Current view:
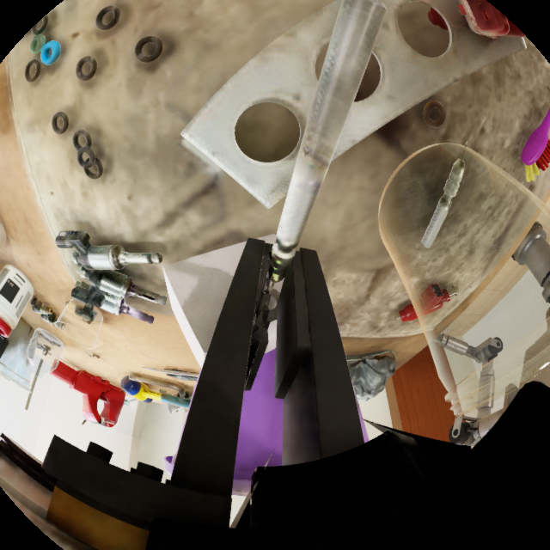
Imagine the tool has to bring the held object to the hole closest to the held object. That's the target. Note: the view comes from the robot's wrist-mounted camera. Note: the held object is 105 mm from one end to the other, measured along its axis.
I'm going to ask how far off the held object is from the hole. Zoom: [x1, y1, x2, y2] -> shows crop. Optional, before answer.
[210, 230, 310, 330]
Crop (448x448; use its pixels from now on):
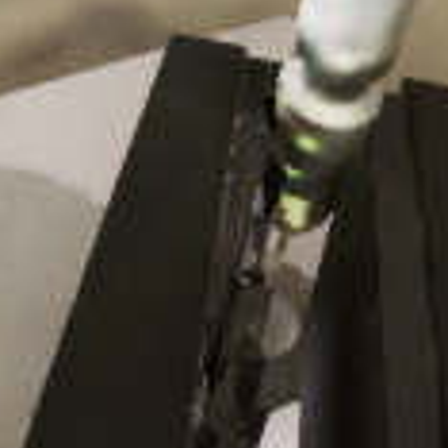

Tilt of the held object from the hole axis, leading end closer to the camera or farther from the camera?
Farther

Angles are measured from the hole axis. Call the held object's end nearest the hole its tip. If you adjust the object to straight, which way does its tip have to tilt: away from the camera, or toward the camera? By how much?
Toward the camera, 13.6 degrees

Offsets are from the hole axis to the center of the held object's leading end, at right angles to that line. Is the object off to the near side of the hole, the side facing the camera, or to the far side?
far

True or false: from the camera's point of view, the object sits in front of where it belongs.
False

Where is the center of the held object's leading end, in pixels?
[270, 274]

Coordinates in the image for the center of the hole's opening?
[259, 323]

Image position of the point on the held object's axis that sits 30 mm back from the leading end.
[327, 103]

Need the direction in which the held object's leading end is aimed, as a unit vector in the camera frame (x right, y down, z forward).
[-0.16, 0.49, 0.85]

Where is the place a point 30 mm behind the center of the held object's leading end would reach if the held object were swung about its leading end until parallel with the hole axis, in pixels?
[335, 40]

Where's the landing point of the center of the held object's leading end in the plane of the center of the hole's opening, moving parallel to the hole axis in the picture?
[267, 288]
